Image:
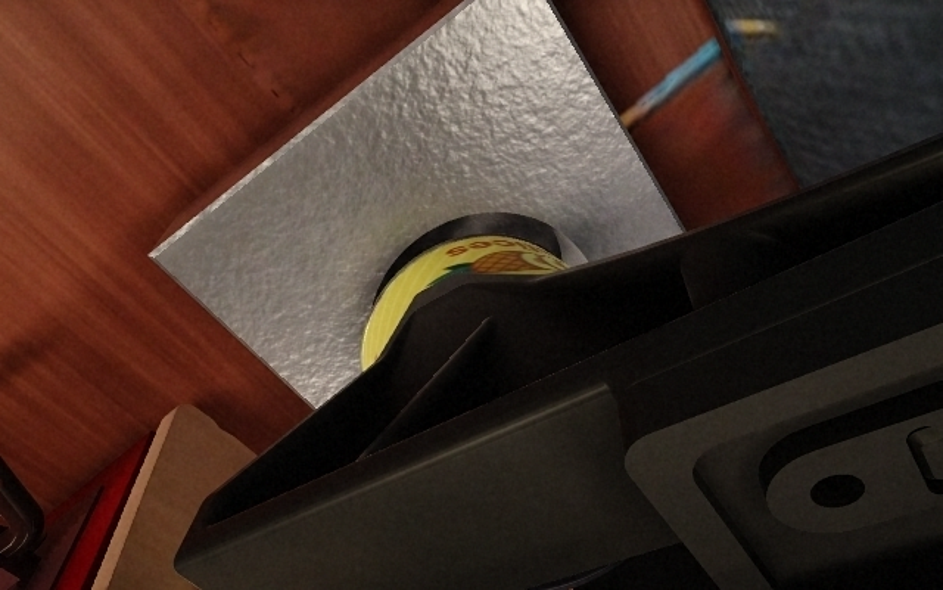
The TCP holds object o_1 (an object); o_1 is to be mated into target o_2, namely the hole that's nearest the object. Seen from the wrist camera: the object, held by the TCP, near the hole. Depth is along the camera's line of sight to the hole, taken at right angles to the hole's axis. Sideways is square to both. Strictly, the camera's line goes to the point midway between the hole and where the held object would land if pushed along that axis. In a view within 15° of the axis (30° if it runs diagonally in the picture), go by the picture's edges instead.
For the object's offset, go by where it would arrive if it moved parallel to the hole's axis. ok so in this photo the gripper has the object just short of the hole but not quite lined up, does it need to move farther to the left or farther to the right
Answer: farther to the right
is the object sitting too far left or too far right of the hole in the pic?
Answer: too far left
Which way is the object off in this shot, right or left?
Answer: It's off to the left.
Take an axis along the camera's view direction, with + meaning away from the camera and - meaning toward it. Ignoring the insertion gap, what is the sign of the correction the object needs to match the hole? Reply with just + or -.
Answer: -
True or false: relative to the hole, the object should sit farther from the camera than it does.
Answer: False
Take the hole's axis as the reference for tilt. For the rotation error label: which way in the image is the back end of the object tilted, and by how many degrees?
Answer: Right, 6°
